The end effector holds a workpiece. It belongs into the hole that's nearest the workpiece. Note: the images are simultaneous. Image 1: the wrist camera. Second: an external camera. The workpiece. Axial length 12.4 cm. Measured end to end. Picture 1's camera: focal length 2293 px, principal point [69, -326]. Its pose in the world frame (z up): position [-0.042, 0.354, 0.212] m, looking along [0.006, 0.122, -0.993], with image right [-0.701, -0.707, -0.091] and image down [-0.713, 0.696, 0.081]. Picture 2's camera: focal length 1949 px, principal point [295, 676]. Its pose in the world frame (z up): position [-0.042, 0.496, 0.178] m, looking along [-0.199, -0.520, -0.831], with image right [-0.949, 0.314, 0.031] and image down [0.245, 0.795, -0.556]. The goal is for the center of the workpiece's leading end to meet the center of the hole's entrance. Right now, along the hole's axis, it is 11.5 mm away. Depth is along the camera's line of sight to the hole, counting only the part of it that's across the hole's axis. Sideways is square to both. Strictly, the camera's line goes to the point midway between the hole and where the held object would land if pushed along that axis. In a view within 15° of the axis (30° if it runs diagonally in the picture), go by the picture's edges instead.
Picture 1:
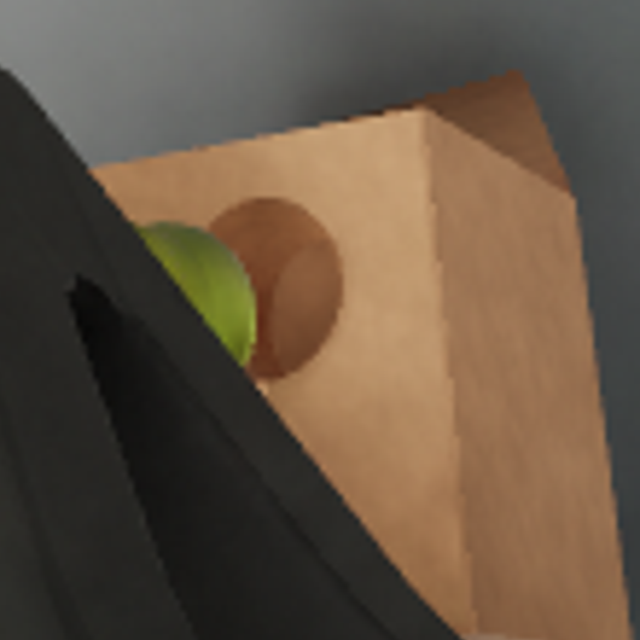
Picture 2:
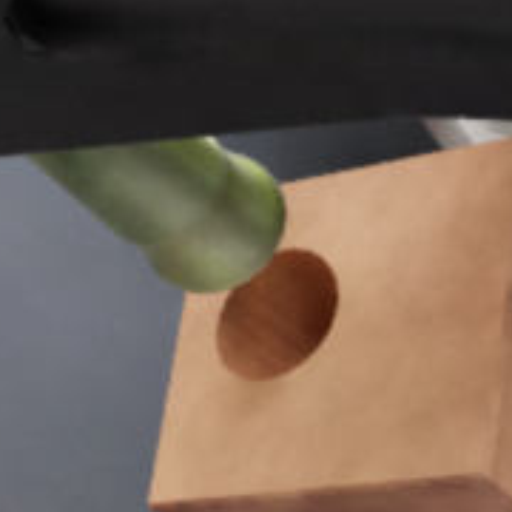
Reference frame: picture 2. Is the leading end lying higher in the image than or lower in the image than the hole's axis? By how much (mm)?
Higher, 2.8 mm

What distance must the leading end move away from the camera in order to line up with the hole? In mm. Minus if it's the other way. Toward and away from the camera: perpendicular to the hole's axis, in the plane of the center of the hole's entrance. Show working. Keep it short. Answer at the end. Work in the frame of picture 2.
Picture 2: leading end at [233, 238], hole at [276, 316]
Picture 1: leading end at [188, 325], hole at [261, 288]
Let g be the gap along the axis, d the offset away from picture 2's camera, and s the offset downward in picture 2
s ≈ -2.8 mm
In picture 2 it looks 5.9 mm out along the axis: 0.71 g + 0.7 d + 0.01 s = 5.9
In picture 1 it looks 3.6 mm across the axis (down is positive): -0.99 d - 0.17 s = 3.6
Solving: g = 11.5 mm, d = -3.2 mm
Final answer: 3.2

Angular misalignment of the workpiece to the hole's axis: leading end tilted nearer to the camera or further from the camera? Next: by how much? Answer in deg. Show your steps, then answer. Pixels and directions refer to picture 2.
Leading end at [233, 238]
10 mm back along its center line: [153, 173]
If it were straight, that would be at [150, 173]
The difference has a component of 2.9 px nearer to the camera
At about 9.23 px/mm, that's 2.9 / 9.23 = 0.3 mm
Its rear end leans asin(0.3 / 10) = 2° that way, so its leading end points further from the camera
Final answer: Further, 2°
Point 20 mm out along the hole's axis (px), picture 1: [111, 230]
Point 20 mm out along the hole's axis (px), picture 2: [117, 198]
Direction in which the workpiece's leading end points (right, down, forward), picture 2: [0.54, 0.28, 0.80]
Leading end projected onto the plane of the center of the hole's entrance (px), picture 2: [319, 304]
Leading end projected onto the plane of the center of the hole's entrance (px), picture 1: [271, 353]

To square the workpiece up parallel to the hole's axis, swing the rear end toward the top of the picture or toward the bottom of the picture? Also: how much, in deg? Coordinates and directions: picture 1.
Up, 2°

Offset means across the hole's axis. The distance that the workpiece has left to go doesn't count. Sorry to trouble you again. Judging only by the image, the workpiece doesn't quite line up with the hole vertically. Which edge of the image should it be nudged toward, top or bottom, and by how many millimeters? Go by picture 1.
Top, 3.7 mm
